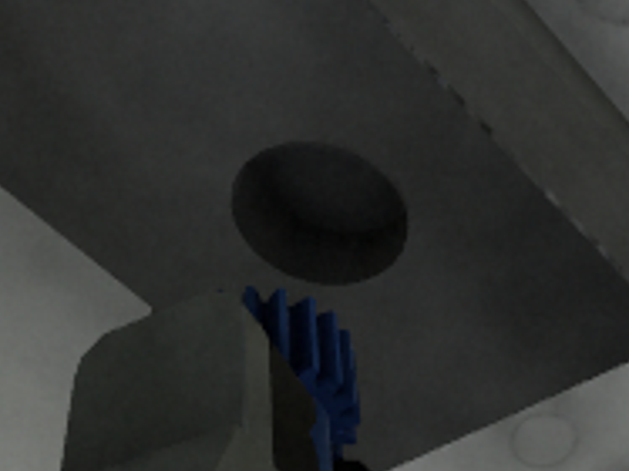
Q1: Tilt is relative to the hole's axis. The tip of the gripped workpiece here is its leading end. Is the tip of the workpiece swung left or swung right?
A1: It's swung left.
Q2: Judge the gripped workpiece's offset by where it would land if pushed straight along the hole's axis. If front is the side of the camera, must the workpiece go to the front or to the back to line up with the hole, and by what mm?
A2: To the back, 6 mm.
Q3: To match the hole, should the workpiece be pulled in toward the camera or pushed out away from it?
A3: Pushed out
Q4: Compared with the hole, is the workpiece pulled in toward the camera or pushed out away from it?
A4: Pulled in
